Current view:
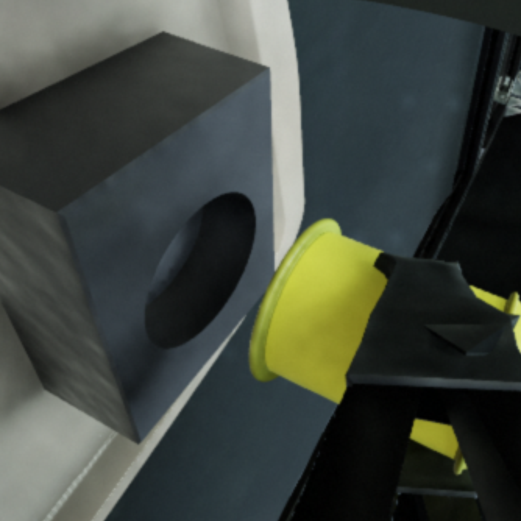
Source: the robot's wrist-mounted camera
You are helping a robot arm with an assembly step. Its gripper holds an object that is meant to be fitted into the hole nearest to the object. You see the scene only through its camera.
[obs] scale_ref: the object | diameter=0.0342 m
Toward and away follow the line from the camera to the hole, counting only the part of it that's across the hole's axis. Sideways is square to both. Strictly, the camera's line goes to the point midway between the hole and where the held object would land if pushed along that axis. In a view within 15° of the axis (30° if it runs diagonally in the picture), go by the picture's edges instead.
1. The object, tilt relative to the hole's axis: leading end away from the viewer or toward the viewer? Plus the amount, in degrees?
0.7° away
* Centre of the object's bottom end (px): (297, 296)
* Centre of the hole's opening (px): (207, 269)
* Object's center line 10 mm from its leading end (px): (340, 315)
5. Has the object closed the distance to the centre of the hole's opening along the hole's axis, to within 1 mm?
No
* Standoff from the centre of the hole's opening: 21 mm
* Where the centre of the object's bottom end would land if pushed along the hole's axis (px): (212, 257)
